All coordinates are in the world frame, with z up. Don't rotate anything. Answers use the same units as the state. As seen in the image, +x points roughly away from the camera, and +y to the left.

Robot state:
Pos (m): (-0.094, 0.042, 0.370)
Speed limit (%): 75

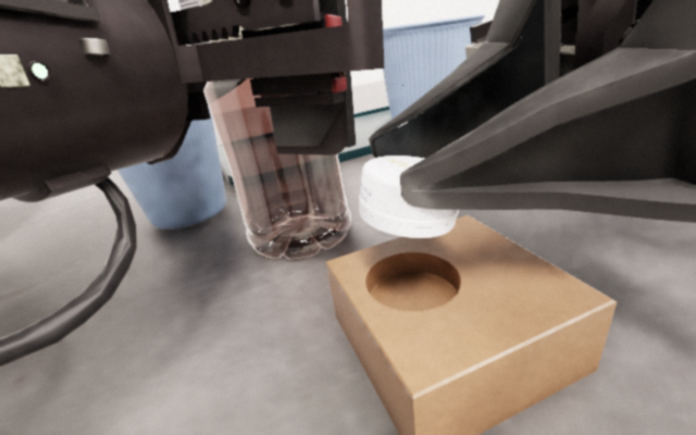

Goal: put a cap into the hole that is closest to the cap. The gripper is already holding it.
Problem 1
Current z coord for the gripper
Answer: 0.370 m

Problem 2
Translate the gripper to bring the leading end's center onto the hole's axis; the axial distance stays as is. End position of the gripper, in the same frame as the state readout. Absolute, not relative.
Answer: (-0.093, 0.041, 0.370)

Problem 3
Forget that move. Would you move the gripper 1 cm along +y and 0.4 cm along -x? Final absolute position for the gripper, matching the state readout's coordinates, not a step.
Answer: (-0.098, 0.052, 0.370)
